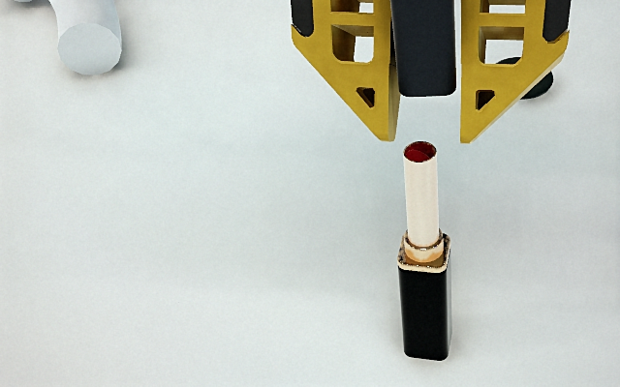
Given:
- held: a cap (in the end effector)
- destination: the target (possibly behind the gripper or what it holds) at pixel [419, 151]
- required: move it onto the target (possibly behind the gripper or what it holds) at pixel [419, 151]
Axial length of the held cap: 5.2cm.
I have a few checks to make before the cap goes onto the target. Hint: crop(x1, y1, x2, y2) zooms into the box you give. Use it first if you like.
crop(360, 0, 580, 220)
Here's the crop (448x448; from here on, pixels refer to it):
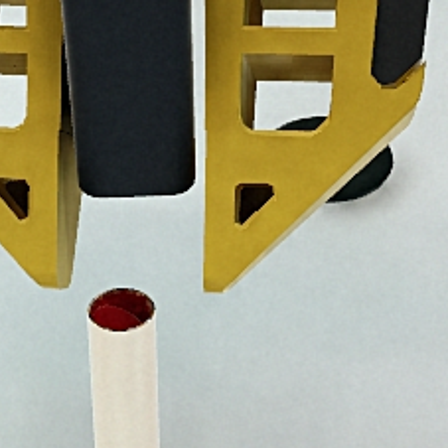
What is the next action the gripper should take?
Swing the cap's rear end 10° away from the camera, pivoting on its lower end. Shift the cap 2.8 mm left and 2.9 mm toward the camera. Then guide it straight on.
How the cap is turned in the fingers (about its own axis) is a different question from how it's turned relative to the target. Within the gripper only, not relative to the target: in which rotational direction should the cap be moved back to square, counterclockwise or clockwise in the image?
Clockwise
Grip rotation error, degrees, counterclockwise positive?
+6°
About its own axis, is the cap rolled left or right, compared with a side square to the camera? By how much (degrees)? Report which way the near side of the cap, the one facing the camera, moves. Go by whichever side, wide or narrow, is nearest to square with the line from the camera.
3° left
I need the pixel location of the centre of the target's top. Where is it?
(121, 309)
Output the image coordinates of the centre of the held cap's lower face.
(136, 154)
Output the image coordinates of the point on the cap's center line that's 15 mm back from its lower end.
(131, 68)
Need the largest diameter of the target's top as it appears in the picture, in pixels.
69
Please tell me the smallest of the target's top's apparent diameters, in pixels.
45
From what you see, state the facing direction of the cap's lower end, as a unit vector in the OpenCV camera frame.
[0.14, 0.60, 0.79]
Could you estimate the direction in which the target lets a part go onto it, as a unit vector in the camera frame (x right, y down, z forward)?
[0.11, 0.73, 0.68]
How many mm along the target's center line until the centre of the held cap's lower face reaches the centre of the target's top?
23.4 mm
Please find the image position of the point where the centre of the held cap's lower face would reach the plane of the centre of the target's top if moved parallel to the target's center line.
(141, 294)
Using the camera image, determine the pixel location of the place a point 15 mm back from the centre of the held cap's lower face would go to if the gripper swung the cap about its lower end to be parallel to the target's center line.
(133, 54)
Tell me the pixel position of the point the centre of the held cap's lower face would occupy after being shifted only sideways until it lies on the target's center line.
(115, 169)
